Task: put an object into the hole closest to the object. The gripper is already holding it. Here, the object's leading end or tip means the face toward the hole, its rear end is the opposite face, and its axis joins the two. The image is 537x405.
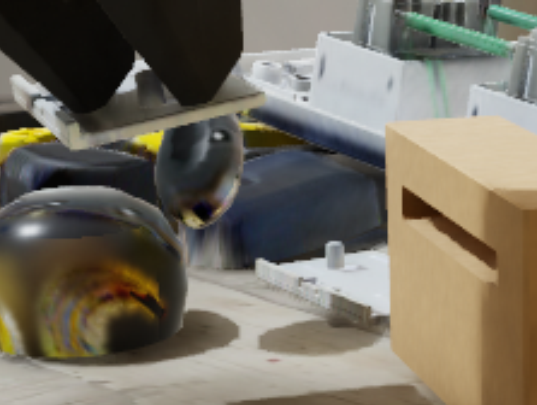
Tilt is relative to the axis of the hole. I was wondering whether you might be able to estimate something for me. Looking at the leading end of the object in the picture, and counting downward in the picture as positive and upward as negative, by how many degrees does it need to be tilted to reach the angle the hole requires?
+9°

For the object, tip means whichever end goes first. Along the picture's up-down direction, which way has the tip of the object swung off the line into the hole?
Upward

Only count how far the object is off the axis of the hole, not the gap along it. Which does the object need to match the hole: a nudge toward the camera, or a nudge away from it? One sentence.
It needs a nudge toward the camera.

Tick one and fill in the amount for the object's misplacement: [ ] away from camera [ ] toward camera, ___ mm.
Away from camera, 6 mm

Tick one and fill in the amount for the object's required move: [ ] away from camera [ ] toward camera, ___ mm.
Toward camera, 6 mm

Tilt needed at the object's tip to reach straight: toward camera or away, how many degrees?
Toward, 2°

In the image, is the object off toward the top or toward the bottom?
Top

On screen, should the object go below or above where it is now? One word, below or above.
below

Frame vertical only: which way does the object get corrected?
Toward the bottom
